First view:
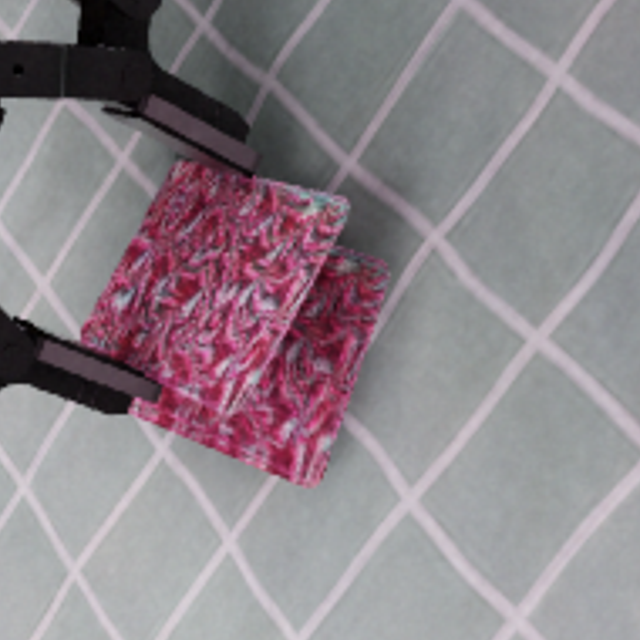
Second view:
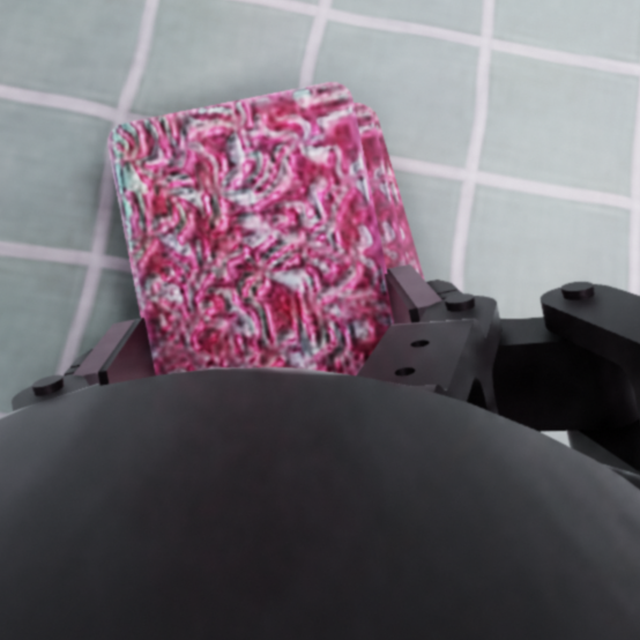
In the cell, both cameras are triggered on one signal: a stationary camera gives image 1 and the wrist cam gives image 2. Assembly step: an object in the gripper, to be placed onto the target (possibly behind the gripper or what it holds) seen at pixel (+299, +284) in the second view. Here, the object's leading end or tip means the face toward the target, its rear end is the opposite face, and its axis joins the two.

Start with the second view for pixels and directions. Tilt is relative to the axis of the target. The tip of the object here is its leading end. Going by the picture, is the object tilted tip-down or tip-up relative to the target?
tip-up
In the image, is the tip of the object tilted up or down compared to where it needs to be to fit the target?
up
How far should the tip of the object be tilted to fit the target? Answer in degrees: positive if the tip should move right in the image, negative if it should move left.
-12.0°
